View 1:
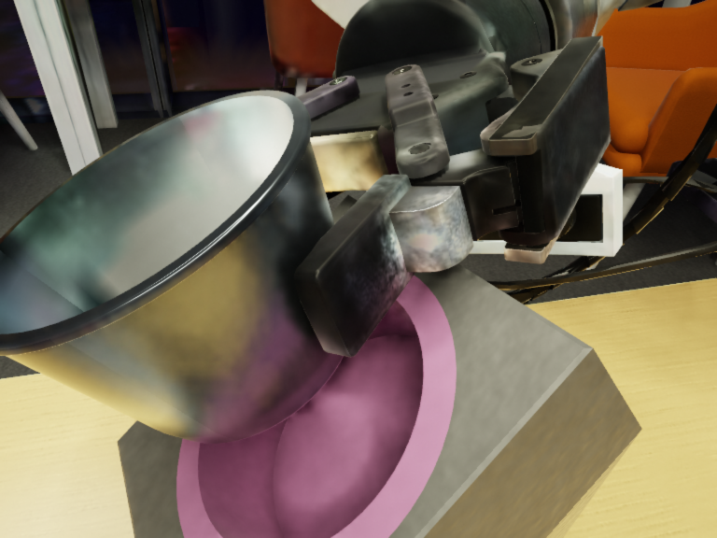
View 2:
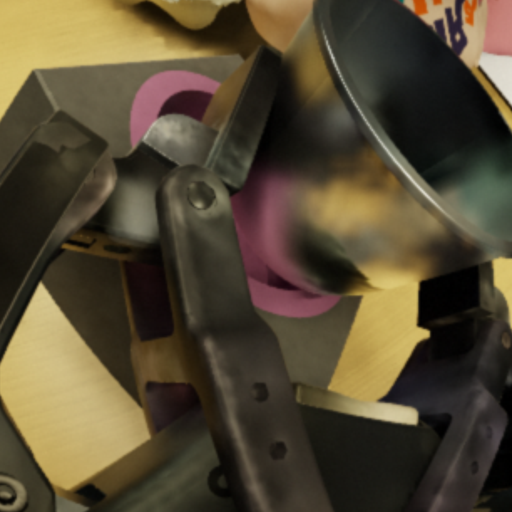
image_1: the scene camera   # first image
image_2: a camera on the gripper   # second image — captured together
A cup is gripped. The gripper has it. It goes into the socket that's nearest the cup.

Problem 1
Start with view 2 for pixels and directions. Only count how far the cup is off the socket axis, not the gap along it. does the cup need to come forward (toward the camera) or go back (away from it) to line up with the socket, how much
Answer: back, 1.1 mm
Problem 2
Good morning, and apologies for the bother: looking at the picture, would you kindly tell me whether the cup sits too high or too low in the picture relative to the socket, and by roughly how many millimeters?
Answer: Too low, by 14.8 mm
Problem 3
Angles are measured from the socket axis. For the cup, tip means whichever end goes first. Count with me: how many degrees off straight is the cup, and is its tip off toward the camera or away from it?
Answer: 13 degrees, away from the camera.
